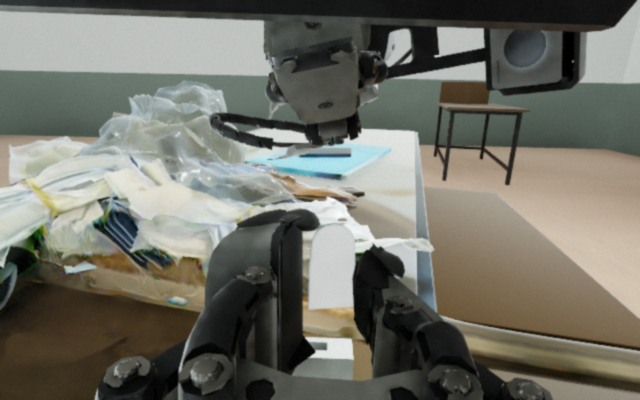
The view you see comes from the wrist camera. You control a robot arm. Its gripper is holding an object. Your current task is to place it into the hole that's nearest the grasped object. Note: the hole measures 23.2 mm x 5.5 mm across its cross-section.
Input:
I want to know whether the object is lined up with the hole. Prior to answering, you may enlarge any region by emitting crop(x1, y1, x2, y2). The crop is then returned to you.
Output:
crop(170, 150, 420, 400)
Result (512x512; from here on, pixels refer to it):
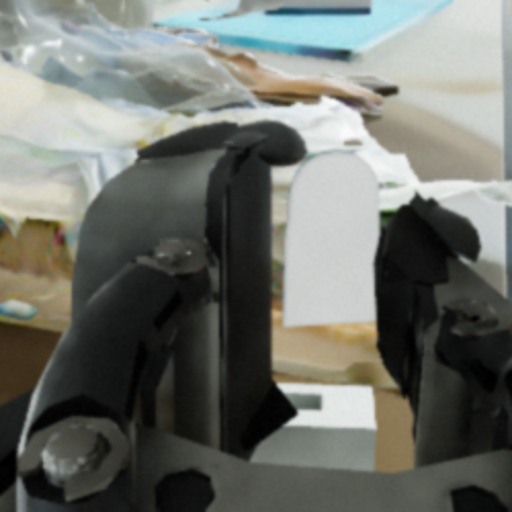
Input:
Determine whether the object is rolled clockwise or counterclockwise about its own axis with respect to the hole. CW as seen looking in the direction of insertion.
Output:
counterclockwise
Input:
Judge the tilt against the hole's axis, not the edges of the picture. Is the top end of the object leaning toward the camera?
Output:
No
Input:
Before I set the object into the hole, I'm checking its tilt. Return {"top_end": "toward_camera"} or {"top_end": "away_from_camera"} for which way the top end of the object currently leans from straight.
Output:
{"top_end": "away_from_camera"}
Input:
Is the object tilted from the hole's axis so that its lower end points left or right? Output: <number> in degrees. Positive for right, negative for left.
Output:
0
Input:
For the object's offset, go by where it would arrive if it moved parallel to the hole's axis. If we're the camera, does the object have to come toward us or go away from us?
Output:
away from us
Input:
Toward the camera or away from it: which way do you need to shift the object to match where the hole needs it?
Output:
Away
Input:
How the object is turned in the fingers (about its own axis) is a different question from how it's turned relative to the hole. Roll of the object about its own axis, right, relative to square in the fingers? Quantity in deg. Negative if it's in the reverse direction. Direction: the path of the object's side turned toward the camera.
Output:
11
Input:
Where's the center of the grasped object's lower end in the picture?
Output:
x=329, y=322
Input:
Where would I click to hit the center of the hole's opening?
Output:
x=271, y=400
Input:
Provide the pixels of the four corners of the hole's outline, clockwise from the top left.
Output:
x=222, y=390, x=322, y=394, x=322, y=410, x=218, y=406
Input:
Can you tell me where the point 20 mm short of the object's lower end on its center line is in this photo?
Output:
x=332, y=232
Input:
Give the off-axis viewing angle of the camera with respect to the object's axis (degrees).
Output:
59°
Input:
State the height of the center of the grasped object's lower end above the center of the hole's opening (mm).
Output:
26.7 mm
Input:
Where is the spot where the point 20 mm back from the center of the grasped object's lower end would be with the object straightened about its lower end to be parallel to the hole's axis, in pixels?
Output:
x=332, y=234
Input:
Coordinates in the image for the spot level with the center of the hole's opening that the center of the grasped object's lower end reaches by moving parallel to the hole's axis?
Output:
x=325, y=430
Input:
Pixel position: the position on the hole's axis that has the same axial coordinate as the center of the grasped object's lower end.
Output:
x=272, y=297
